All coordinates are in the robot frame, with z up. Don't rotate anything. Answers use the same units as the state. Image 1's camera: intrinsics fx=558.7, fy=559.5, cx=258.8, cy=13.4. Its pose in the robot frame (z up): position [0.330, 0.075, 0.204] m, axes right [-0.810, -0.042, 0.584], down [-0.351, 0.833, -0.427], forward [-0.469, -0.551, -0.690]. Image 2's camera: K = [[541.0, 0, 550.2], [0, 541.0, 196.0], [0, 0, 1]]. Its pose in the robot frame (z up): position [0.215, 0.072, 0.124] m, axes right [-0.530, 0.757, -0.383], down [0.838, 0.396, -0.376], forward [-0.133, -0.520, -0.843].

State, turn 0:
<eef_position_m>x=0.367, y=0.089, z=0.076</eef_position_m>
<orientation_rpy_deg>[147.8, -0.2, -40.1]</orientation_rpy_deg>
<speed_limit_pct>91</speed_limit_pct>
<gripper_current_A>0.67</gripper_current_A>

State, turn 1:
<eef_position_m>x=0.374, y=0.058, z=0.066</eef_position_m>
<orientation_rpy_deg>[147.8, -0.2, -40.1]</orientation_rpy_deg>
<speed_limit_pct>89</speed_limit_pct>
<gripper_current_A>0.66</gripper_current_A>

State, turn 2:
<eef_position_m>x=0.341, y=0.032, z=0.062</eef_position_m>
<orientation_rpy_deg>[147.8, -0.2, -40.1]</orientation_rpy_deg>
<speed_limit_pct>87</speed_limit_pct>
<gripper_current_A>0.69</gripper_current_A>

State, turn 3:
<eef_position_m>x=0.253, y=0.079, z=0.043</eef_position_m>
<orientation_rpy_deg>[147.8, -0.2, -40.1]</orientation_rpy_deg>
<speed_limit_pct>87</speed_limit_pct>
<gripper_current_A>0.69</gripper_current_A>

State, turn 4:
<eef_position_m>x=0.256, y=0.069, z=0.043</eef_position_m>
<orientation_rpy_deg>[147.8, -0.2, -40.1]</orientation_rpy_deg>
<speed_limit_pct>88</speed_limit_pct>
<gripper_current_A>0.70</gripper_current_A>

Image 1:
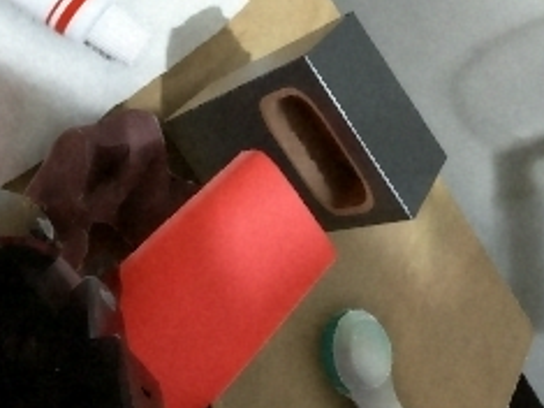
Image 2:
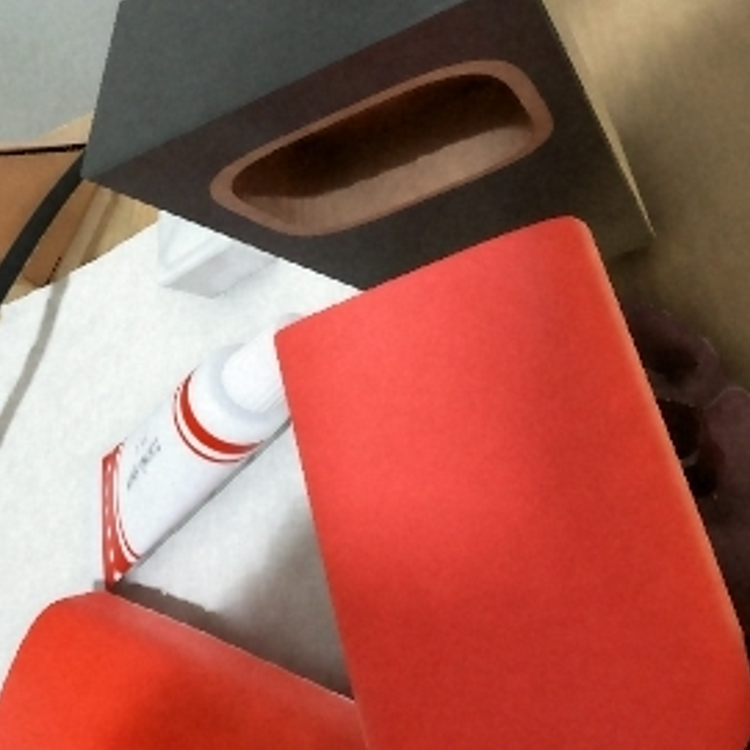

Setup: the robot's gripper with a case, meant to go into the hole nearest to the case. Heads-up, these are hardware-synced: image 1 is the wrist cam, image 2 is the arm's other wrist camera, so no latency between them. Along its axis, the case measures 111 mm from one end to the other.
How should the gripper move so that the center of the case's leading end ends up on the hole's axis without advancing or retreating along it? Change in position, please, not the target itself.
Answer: x=0.003, y=-0.003, z=0.001
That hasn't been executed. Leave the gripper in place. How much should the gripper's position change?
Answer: x=0.000, y=0.000, z=0.000
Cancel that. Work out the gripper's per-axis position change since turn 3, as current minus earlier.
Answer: x=0.003, y=-0.010, z=0.000
